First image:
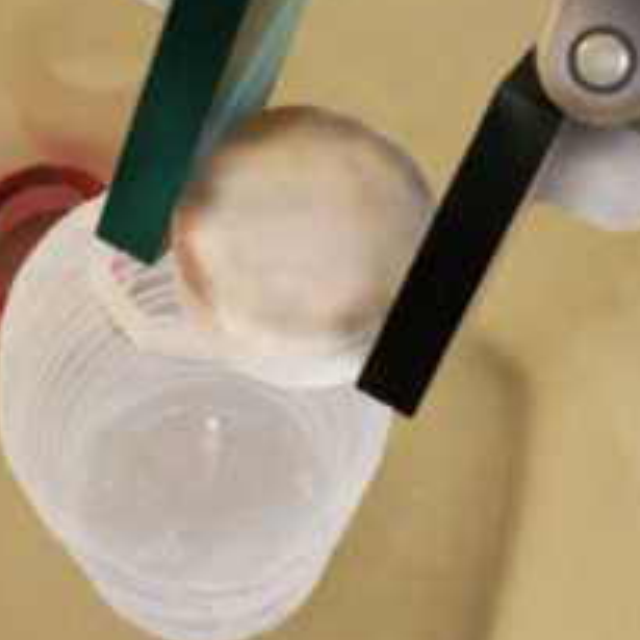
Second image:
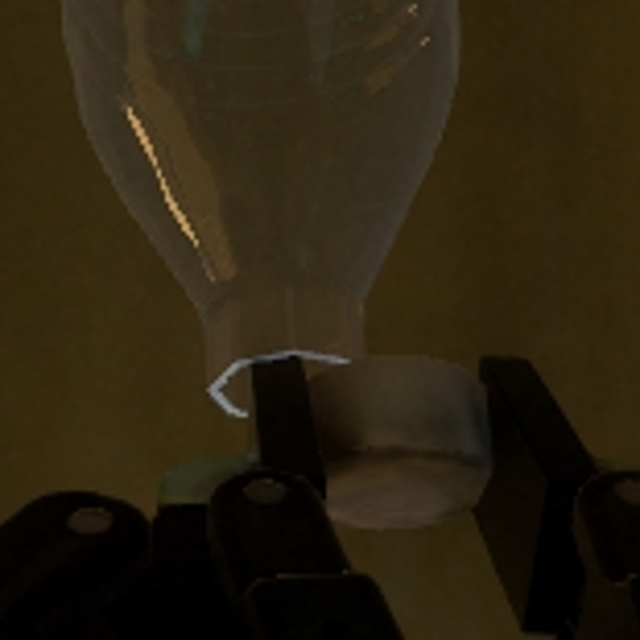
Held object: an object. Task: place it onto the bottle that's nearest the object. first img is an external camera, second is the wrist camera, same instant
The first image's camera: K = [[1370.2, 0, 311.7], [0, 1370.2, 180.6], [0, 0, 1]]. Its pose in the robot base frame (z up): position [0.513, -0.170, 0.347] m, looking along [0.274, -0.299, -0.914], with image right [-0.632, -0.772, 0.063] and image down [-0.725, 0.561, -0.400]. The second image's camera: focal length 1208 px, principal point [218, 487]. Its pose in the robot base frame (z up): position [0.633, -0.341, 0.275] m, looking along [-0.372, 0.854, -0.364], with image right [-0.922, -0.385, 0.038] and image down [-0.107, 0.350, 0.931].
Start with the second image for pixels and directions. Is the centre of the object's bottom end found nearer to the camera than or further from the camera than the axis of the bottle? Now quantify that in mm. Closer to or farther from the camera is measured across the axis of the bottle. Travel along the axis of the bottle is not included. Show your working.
The second image: leading end at [386, 402], bottle at [287, 388]
The first image: leading end at [300, 271], bottle at [186, 240]
Let g be the gap along the axis, d the offset away from the second image's camera, and s the offset to the right in the second image
s ≈ 13.8 mm
In the second image it looks 2.9 mm out along the axis: 0.9 g + 0.44 d - 0.02 s = 2.9
In the first image it looks -4.1 mm out along the axis: 0.36 g - 0.84 d - 0.41 s = -4.1
Solving: g = 3.7 mm, d = -0.3 mm
=> nearer, 0.3 mm

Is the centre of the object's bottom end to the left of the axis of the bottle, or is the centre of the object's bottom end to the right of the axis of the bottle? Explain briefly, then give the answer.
Leading end at [386, 402], bottle at [287, 388]
Gap along the axis ≈ 3.7 mm
Pushed straight on, it lands at [384, 378]
Its miss has a component of 97.1 px to the right
Scale that way ≈ 7.04 px/mm
Offset = 97.1 / 7.04 = 13.8 mm
=> right

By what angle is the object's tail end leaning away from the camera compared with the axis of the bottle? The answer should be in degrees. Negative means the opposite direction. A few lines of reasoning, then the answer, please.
If it were straight, the object would be seen about 65° from end-on
It's seen about 62° from end-on
Its tail end leans 65 - 62 = 3° nearer to the camera, so its leading end points further from the camera
=> -3

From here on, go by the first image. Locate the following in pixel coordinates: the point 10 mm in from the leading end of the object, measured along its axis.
[305, 232]

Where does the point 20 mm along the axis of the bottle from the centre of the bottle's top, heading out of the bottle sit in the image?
[182, 170]

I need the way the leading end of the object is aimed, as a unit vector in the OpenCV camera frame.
[-0.06, 0.46, 0.88]

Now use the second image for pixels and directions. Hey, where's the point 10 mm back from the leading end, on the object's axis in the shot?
[390, 466]

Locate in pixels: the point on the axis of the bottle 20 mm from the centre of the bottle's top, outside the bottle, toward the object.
[296, 519]

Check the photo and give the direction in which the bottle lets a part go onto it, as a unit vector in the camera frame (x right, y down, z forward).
[-0.04, -0.93, 0.36]

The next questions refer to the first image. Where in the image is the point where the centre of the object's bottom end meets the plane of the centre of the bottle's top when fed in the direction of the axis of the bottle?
[298, 281]
